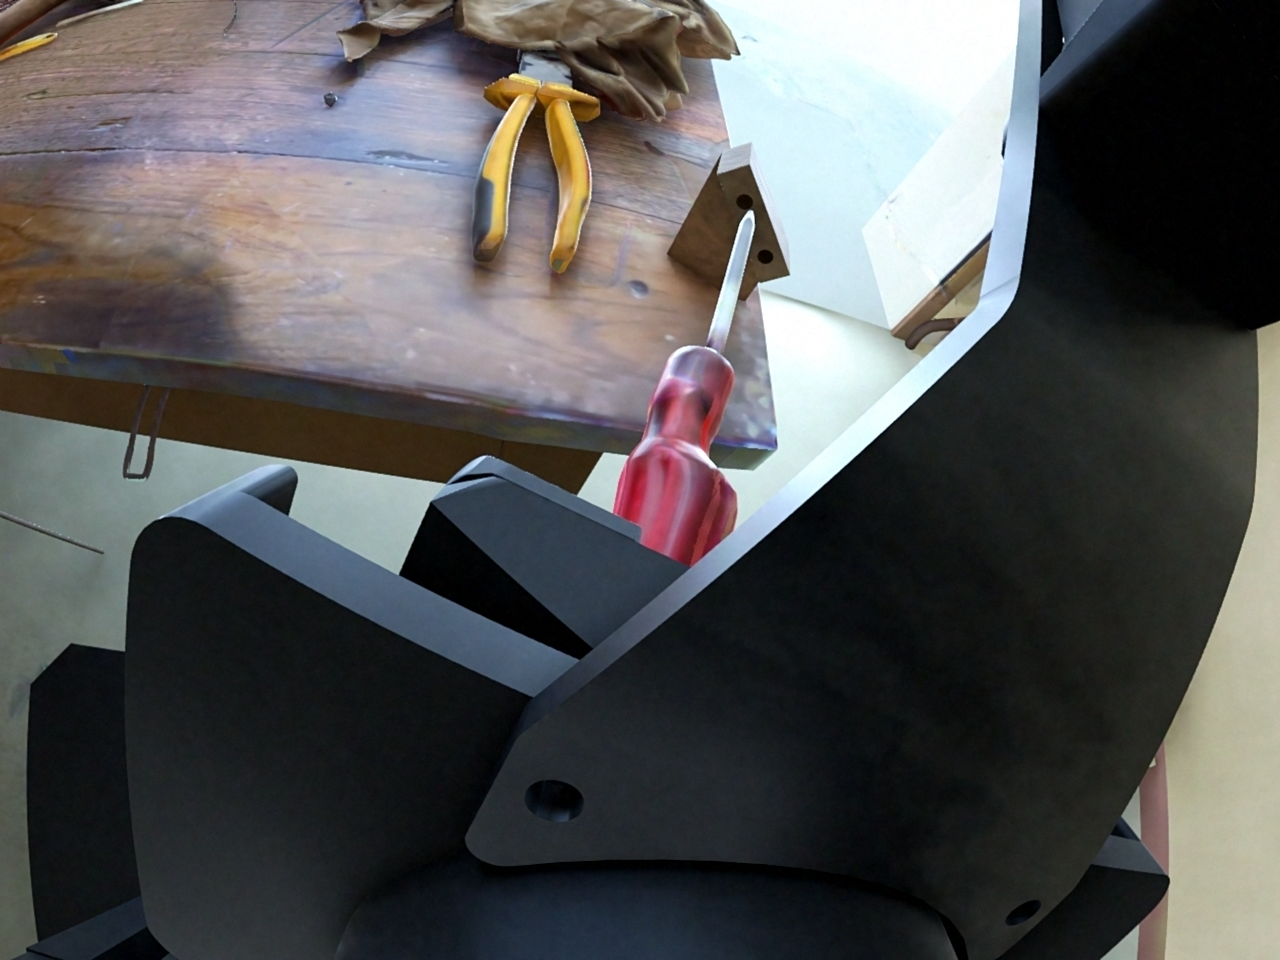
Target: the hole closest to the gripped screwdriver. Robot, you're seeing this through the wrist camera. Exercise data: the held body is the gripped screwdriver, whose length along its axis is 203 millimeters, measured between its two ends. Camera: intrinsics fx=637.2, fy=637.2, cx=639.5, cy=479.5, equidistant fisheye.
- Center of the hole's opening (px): (744, 202)
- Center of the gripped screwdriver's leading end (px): (750, 212)
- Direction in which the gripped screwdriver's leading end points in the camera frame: [0.27, -0.77, 0.59]
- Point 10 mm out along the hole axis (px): (743, 210)
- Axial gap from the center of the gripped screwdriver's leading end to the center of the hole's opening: 4.7 mm
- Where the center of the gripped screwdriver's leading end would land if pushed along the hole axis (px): (751, 208)

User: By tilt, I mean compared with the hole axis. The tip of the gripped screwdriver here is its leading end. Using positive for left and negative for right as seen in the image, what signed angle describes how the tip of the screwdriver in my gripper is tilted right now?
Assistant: -6°

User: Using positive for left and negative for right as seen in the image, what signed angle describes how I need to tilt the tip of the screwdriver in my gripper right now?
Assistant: 6°

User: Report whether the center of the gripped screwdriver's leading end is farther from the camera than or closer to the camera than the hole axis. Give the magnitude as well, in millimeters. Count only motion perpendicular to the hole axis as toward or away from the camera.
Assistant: 2.6 mm farther

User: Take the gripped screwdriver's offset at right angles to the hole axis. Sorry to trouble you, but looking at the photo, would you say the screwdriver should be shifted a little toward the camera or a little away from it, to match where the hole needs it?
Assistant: toward

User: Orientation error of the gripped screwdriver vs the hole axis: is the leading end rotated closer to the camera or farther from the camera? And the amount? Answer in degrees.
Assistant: 8° closer

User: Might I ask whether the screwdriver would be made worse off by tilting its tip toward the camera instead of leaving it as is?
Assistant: Yes
